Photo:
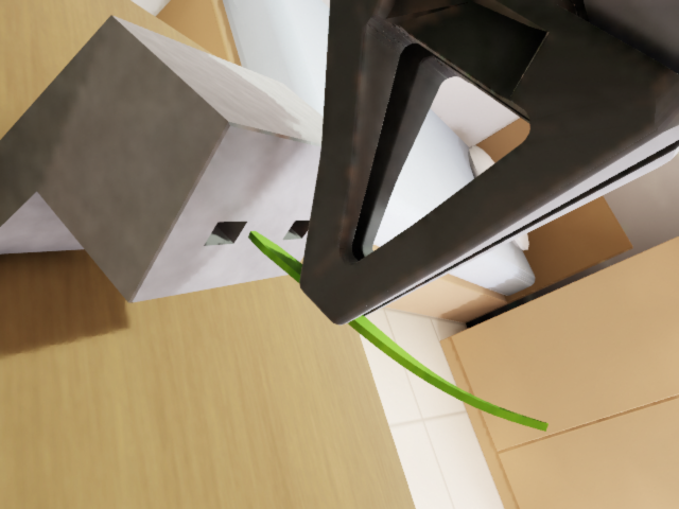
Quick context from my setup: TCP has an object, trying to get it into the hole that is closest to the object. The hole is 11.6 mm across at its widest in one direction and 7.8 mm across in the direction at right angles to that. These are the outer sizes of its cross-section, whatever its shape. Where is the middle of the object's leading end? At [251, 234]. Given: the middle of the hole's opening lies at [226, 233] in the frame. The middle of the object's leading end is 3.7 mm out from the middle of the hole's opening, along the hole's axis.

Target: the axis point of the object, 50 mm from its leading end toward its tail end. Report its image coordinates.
[401, 352]
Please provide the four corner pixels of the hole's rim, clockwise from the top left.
[217, 221], [247, 221], [233, 243], [203, 245]
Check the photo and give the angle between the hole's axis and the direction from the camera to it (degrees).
61 deg
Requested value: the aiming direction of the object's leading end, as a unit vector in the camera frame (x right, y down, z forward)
[-0.74, -0.55, 0.38]
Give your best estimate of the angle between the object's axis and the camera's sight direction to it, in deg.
59 deg
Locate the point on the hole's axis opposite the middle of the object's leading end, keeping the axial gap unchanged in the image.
[235, 242]
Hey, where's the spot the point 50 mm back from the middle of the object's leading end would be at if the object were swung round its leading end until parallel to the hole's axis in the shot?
[388, 371]
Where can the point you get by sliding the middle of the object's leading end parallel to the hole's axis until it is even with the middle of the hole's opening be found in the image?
[242, 225]
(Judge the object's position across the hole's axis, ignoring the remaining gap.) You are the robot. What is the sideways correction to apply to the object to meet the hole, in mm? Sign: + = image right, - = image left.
-4.5 mm
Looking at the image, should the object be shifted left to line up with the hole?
Yes
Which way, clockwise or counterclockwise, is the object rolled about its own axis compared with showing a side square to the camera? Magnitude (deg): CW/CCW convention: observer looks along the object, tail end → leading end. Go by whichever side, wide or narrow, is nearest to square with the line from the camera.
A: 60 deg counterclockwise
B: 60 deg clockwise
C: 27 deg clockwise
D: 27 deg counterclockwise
D
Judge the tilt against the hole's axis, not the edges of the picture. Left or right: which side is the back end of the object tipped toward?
Right
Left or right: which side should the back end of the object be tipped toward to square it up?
Left
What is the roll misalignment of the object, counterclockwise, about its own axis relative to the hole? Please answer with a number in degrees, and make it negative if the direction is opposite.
2
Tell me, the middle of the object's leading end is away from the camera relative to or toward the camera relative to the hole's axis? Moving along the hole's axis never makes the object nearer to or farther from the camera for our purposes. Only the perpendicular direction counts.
away
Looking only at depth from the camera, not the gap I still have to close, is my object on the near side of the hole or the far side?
It's on the far side.
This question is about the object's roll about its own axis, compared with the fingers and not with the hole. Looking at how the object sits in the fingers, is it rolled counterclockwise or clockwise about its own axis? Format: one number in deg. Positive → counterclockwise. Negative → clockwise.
2
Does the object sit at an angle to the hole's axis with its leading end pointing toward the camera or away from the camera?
away
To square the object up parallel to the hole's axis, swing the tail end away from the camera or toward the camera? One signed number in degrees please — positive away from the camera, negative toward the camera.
4
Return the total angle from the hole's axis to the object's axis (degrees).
7 deg
